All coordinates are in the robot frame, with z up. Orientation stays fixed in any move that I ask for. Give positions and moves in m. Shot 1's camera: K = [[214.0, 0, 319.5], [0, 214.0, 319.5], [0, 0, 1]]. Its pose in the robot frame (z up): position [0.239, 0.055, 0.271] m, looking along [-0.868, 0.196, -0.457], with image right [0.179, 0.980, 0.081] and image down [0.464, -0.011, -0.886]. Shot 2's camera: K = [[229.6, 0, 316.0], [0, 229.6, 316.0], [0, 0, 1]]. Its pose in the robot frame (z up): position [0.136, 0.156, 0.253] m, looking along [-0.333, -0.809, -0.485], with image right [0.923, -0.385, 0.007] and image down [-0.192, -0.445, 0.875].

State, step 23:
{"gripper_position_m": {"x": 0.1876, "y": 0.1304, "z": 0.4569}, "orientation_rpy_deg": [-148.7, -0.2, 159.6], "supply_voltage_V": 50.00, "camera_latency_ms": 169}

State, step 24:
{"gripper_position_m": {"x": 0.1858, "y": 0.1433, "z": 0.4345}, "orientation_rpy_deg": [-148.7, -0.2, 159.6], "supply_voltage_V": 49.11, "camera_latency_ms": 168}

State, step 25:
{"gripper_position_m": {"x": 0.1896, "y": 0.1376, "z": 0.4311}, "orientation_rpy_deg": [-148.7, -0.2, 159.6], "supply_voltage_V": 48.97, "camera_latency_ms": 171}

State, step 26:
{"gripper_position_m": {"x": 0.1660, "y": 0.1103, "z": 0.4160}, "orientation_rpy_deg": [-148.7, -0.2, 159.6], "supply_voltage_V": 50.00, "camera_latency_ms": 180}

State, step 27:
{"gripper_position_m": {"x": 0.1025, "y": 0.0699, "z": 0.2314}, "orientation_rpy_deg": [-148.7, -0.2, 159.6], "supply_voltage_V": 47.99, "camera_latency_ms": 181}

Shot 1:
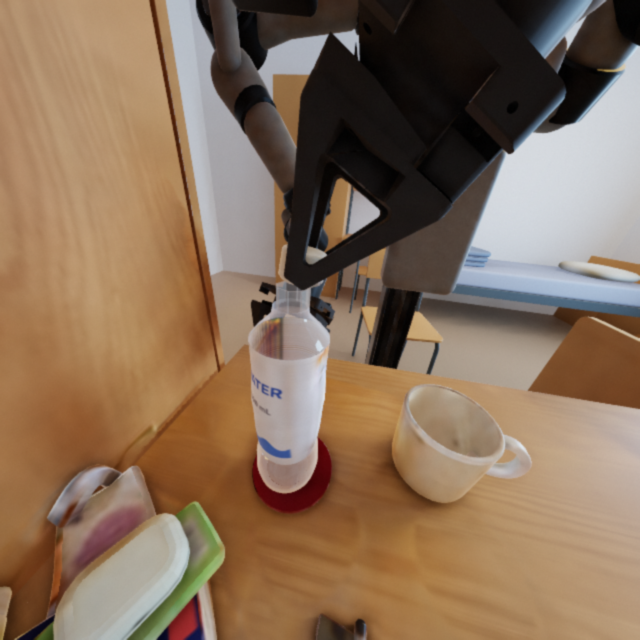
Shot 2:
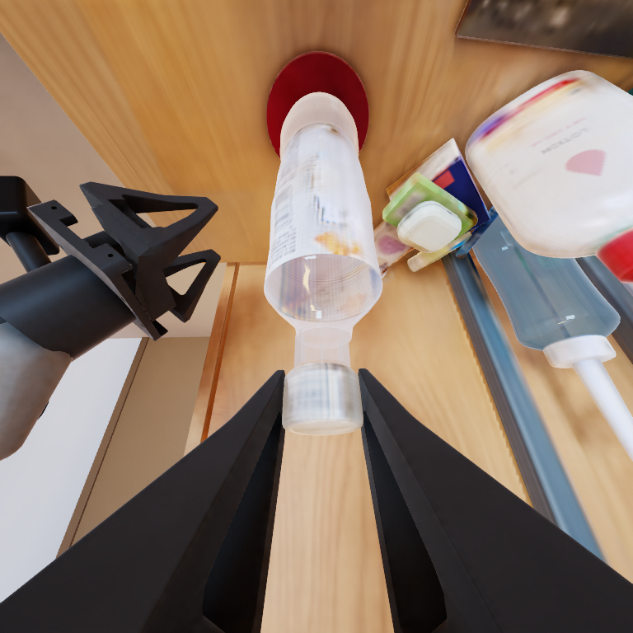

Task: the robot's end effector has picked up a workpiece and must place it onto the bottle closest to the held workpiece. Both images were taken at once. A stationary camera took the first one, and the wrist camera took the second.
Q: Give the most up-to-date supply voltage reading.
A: 47.99 V
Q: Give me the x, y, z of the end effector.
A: {"x": 0.1025, "y": 0.0699, "z": 0.2314}
